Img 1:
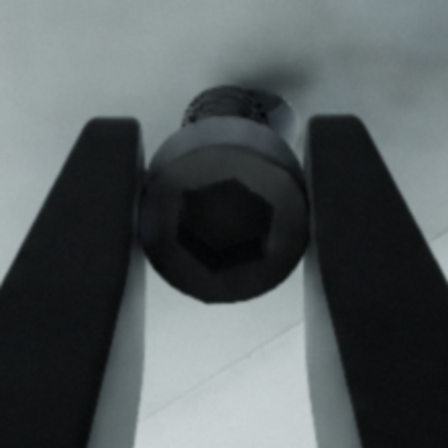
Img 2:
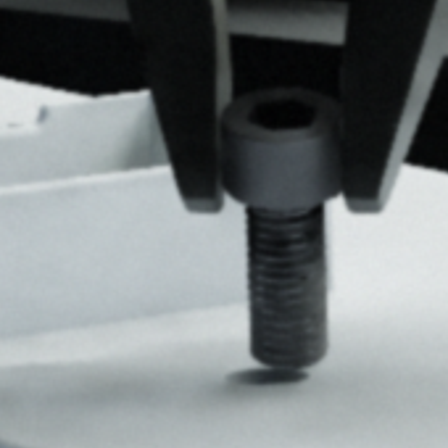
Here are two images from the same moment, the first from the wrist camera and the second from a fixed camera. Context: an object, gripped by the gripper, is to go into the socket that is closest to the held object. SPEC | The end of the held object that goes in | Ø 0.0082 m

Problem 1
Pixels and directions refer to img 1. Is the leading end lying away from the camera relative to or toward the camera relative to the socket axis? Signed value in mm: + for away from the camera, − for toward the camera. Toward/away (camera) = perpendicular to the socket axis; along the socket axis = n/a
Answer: -2.5

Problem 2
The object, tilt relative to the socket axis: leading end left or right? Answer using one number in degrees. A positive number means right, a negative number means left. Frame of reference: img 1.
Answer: 0

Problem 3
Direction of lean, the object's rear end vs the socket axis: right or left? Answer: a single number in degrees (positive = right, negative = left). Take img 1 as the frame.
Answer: 0

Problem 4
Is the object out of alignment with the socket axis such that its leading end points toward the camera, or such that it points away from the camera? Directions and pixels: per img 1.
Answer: away

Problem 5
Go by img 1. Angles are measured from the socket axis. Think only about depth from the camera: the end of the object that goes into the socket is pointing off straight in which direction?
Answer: Away from the camera
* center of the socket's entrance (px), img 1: (252, 129)
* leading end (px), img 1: (225, 125)
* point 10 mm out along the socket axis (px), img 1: (256, 189)
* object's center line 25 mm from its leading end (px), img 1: (224, 212)
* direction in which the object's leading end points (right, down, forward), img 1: [0.00, -0.26, 0.97]
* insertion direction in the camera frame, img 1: [-0.01, -0.54, 0.84]
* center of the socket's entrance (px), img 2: (266, 375)
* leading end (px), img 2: (289, 352)
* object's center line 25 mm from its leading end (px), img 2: (282, 139)
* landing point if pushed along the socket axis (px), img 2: (289, 380)
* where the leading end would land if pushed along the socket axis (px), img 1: (225, 109)
